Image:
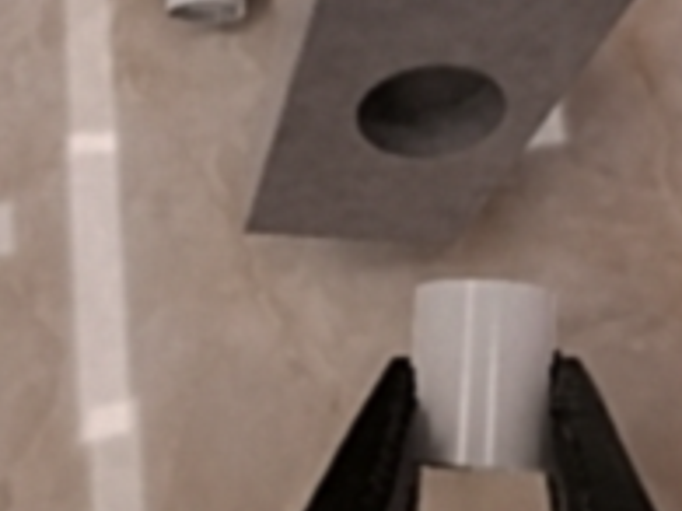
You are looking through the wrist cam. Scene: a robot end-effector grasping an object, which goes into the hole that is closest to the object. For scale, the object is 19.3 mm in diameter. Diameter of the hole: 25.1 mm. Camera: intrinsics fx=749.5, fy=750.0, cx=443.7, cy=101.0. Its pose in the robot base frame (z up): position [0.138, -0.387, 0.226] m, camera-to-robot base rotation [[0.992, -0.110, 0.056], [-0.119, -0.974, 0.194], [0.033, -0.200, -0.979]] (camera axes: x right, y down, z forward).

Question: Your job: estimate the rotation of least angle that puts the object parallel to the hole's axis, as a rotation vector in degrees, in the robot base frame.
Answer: [-14, 5, 9]
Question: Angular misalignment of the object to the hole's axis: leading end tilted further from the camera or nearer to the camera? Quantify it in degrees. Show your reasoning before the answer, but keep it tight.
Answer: If it were straight, the object would be seen about 66° from end-on
It's seen about 80° from end-on
Its rear end leans 80 - 66 = 14° further from the camera, so its leading end points nearer to the camera
Answer: 14° nearer
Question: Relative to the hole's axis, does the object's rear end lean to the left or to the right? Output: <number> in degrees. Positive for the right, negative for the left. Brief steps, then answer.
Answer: Leading end at (485, 293)
20 mm back along its center line: (480, 450)
If it were straight, that would be at (510, 444)
The difference has a component of 30.3 px to the left
At about 7.94 px/mm, that's 30.3 / 7.94 = 3.8 mm
Its rear end leans asin(3.8 / 20) = 11° that way, so its leading end points to the right
Answer: -11
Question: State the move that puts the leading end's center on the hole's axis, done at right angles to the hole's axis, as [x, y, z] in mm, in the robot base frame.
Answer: [-3.9, -0.2, -0.4]
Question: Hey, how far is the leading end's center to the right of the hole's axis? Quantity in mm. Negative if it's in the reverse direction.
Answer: 3.9
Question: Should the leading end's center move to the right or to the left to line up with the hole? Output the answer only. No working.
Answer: left
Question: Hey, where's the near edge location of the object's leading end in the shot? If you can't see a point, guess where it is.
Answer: (481, 279)
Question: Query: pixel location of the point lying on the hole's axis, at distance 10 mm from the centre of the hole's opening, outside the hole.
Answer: (439, 164)
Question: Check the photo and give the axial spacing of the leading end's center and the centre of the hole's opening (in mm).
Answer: 32.5
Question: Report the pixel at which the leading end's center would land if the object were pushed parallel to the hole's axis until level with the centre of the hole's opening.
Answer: (455, 110)
